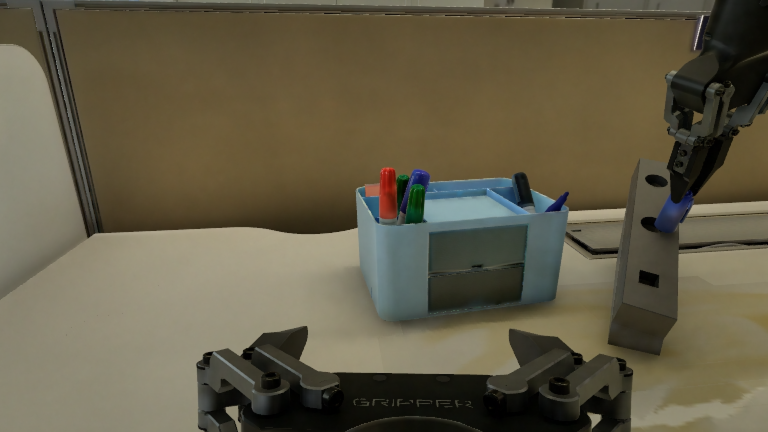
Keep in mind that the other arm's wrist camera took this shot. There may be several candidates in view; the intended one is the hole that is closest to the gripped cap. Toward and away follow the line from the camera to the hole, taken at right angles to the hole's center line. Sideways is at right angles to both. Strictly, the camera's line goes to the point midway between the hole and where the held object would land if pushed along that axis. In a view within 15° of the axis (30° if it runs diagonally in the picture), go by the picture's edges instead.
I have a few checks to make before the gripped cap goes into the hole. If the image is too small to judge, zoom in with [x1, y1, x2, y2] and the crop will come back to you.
[610, 180, 710, 280]
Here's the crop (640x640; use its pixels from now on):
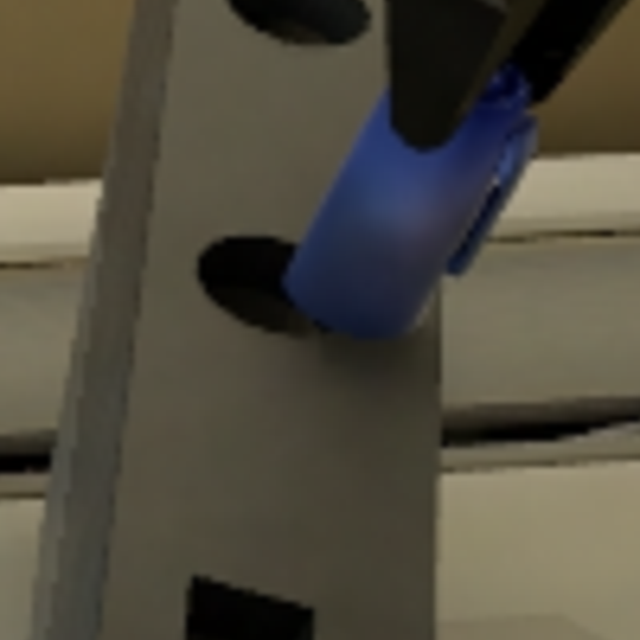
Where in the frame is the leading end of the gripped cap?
[351, 299]
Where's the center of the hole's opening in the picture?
[275, 284]
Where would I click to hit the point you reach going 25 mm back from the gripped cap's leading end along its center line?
[419, 173]
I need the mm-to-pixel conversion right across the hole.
7.6
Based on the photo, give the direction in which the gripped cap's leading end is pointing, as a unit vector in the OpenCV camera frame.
[0.05, 0.73, 0.68]
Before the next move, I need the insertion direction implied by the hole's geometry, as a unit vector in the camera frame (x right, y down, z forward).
[0.06, 0.72, 0.69]
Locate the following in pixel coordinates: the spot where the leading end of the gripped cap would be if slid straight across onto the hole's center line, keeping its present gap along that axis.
[281, 273]
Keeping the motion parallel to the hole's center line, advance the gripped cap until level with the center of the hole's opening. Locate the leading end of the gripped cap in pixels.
[344, 310]
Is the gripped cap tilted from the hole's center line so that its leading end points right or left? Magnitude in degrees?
0°
